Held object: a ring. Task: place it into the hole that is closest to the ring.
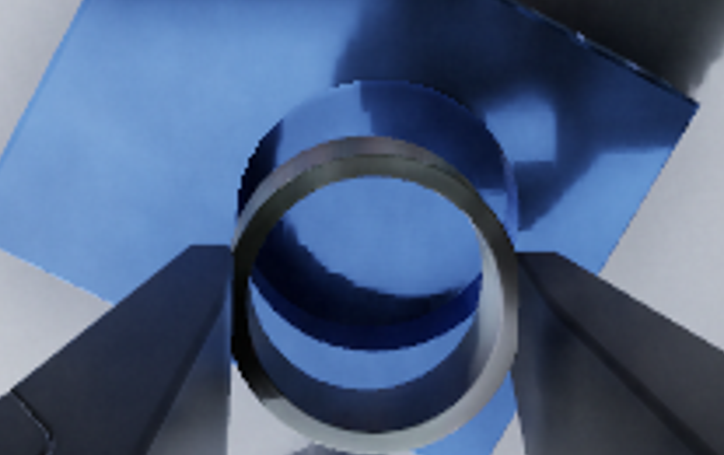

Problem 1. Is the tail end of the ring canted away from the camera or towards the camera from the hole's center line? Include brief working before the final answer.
If it were straight, the ring would be seen about 24° from end-on
It's seen about 16° from end-on
Its tail end leans 24 - 16 = 8° towards the camera, so its leading end points away from the camera
So: Towards
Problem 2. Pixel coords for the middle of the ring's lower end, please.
[365, 272]
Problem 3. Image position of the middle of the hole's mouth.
[377, 217]
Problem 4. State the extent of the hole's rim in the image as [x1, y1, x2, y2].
[235, 79, 518, 351]
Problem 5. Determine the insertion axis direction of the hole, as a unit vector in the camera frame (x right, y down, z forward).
[-0.03, -0.14, 0.99]
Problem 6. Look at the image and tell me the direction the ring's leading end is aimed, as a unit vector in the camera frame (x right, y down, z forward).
[0.00, -0.01, 1.00]
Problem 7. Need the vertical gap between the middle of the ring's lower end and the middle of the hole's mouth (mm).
13.4
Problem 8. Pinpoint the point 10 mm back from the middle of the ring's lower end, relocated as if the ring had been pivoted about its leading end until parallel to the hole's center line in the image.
[377, 318]
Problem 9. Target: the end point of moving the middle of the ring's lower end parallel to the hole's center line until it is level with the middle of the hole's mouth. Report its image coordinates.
[353, 223]
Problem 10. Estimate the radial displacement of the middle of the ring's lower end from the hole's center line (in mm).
2.8
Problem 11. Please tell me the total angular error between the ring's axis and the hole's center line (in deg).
8
